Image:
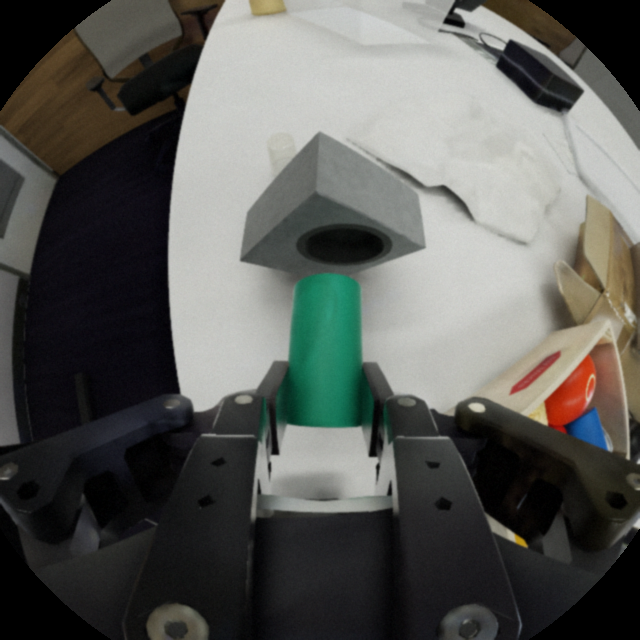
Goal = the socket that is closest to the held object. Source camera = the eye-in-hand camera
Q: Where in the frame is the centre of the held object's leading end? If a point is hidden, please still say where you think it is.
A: (327,289)
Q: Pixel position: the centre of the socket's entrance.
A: (344,248)
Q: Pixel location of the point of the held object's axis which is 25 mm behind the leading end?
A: (326,341)
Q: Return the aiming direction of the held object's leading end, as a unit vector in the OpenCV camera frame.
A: [0.03, -0.94, 0.35]
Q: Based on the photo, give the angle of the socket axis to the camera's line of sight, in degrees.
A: 64
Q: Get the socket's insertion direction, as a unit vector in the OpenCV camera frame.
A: [0.03, -0.98, 0.17]
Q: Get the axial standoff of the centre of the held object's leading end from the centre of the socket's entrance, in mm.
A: 18
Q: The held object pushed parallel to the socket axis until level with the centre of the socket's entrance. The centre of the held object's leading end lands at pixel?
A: (328,252)
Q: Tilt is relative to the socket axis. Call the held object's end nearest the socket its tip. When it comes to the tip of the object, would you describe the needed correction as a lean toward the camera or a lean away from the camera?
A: Toward
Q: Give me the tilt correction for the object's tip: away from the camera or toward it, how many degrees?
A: Toward the camera, 10°
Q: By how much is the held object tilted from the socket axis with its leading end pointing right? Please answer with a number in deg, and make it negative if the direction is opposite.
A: 0
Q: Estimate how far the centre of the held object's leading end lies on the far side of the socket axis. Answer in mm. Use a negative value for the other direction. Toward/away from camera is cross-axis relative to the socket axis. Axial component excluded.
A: 5
